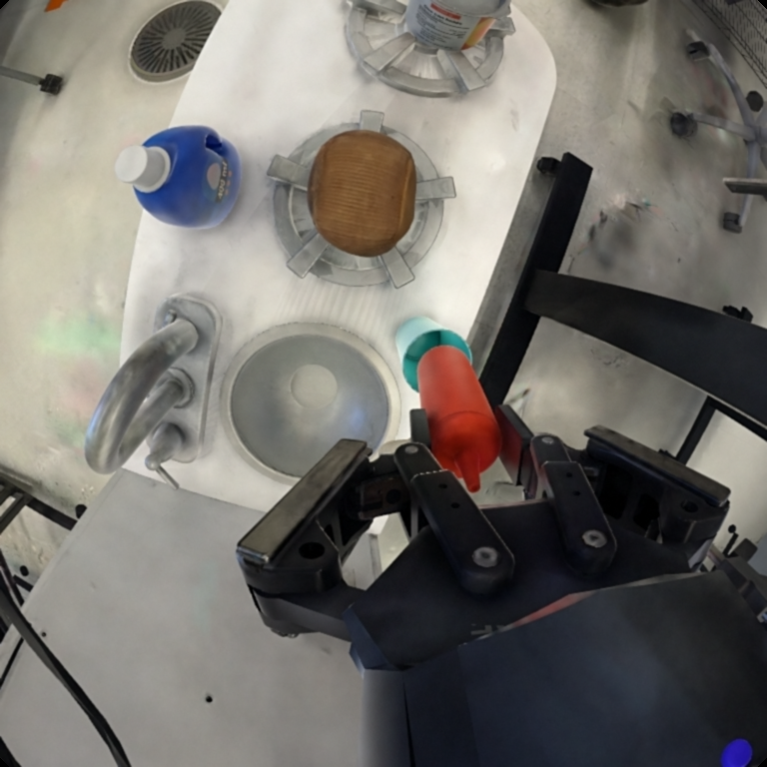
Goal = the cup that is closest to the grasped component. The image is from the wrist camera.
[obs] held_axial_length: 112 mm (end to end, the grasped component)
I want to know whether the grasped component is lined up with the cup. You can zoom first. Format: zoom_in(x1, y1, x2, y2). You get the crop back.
zoom_in(360, 240, 620, 500)
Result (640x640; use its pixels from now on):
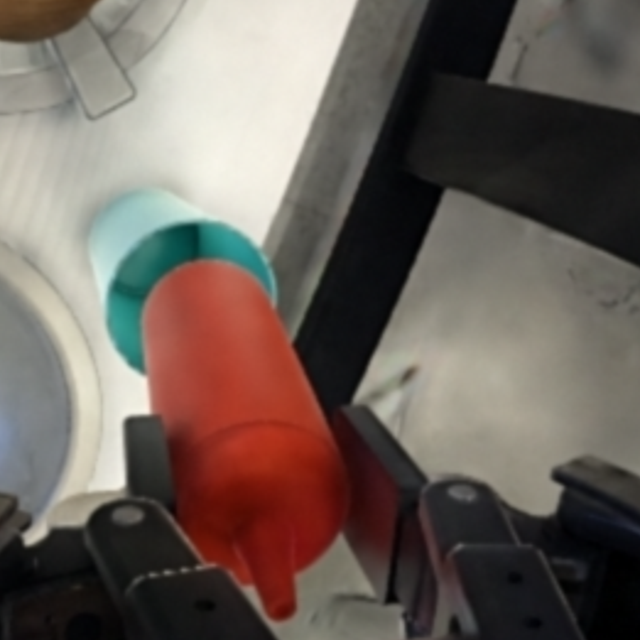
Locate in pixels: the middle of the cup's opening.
[192, 305]
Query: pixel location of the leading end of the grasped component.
[207, 319]
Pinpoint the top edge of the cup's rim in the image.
[196, 222]
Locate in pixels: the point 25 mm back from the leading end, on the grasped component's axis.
[218, 361]
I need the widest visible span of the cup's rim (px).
170
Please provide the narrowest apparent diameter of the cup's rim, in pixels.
154
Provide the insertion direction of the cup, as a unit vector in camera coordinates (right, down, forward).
[-0.11, -0.37, 0.92]
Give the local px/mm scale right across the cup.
3.5
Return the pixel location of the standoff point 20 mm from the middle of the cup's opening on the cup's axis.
[211, 331]
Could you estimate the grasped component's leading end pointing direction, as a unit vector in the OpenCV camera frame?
[0.04, -0.43, 0.90]
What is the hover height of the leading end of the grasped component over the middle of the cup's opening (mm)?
14.1
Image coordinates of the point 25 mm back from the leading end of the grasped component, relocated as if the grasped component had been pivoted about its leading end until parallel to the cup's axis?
[234, 355]
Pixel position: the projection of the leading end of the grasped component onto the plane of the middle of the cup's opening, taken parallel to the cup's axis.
[193, 302]
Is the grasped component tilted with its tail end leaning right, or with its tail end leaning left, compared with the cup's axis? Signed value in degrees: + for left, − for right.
+8
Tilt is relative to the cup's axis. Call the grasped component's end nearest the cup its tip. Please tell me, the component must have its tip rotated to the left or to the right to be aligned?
To the left.
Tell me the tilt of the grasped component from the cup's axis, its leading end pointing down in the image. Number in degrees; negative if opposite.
-4
